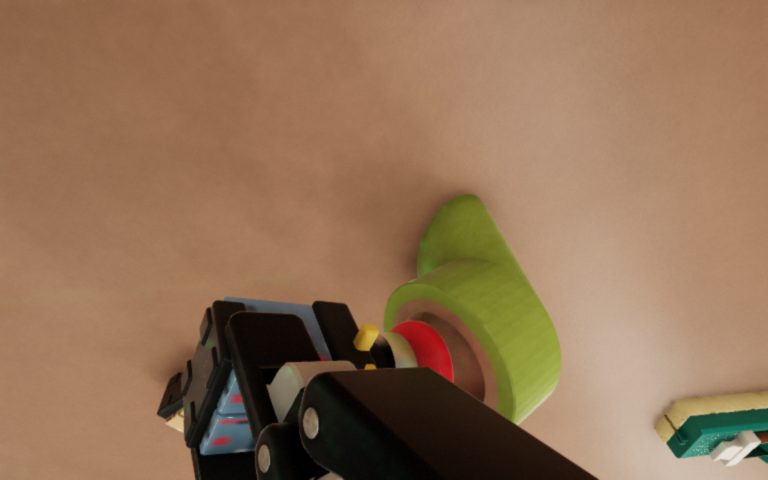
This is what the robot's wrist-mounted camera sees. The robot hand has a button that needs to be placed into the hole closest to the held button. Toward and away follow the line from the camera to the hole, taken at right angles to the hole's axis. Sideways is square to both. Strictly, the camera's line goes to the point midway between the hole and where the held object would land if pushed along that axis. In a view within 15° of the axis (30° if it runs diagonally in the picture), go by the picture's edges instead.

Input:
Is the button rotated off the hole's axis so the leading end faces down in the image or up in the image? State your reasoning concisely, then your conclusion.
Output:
Leading end at (421, 374)
50 mm back along its center line: (300, 374)
If it were straight, that would be at (310, 449)
The difference has a component of 67.1 px up in the image
At about 3.25 px/mm, that's 67.1 / 3.25 = 20.6 mm
Its back end leans asin(20.6 / 50) = 24° that way, so its leading end points down in the image
So: Down
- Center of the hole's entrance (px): (439, 364)
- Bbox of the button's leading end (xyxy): [393, 324, 456, 428]
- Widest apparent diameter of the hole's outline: 117 px
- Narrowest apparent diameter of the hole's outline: 65 px
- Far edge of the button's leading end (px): (394, 389)
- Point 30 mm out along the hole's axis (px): (381, 402)
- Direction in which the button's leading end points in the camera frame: [0.82, 0.17, 0.55]
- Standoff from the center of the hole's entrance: 9.3 mm
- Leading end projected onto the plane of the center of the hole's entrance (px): (438, 363)
